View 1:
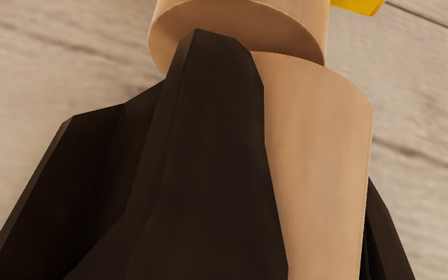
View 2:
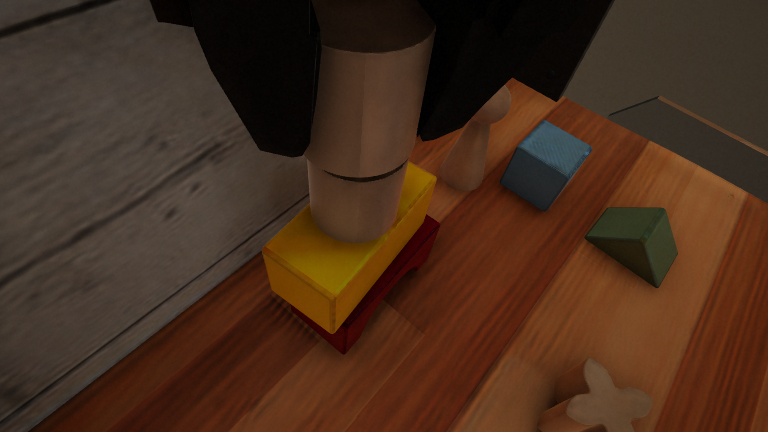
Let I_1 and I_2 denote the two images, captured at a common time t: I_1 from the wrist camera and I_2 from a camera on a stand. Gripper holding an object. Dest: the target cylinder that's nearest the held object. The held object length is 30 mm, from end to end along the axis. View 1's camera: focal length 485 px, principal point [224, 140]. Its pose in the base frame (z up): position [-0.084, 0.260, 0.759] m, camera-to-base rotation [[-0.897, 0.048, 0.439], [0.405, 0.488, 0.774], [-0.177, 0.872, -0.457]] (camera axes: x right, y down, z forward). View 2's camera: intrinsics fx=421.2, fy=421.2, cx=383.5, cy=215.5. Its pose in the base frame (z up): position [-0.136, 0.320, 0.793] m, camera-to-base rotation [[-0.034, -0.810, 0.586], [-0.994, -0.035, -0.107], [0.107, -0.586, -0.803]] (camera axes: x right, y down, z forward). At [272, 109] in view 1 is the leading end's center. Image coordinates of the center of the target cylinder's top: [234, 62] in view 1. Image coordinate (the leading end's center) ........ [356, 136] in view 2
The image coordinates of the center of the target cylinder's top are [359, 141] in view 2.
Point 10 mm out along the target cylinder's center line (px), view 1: [223, 115]
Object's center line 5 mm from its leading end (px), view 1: [266, 139]
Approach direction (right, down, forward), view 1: [0.18, -0.87, 0.46]
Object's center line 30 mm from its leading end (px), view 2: [361, 13]
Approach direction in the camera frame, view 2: [-0.11, 0.59, 0.80]
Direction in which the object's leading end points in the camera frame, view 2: [-0.08, 0.63, 0.77]
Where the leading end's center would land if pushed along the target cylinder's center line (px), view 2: [354, 161]
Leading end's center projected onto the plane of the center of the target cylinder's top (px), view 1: [279, 61]

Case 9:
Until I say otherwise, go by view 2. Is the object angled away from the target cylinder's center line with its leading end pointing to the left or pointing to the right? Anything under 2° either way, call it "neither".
neither

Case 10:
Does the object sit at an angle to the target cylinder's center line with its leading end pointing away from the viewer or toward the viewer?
Toward

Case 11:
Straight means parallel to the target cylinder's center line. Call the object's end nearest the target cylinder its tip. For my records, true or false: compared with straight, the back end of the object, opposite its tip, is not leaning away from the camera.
False

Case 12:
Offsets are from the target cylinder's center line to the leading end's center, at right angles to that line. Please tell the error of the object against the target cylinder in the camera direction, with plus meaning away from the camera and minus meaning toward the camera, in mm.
-7 mm

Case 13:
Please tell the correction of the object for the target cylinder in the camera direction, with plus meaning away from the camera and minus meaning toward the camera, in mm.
+7 mm
